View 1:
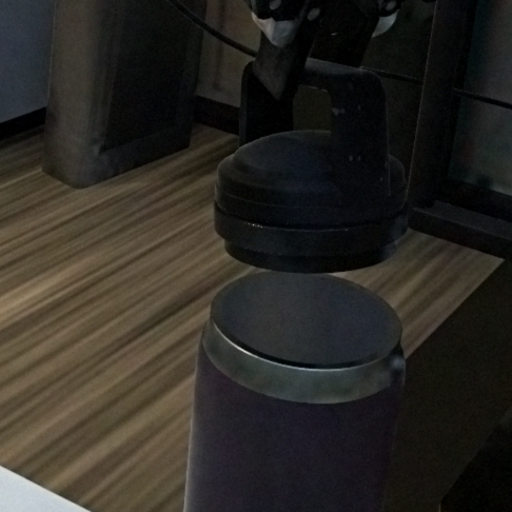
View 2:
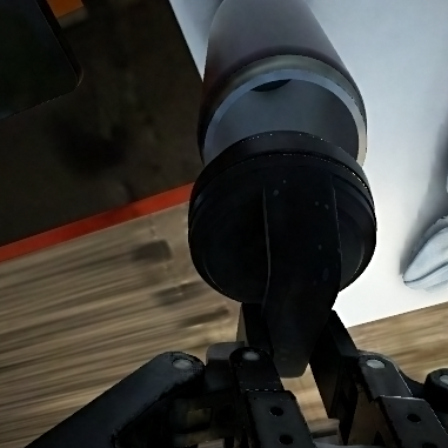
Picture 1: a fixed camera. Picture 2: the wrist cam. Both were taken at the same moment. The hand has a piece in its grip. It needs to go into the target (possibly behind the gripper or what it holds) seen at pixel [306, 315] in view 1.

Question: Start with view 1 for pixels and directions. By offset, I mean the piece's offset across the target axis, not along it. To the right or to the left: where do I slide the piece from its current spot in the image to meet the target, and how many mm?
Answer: To the right, 1.9 mm
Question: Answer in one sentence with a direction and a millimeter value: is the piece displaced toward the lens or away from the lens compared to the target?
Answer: It is displaced 8.7 mm away from the lens.
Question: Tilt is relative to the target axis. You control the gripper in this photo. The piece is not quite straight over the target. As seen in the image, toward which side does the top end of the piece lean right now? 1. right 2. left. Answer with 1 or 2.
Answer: 2
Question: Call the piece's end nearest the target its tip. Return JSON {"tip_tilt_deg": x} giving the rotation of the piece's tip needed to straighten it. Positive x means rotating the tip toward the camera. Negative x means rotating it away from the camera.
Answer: {"tip_tilt_deg": -8}
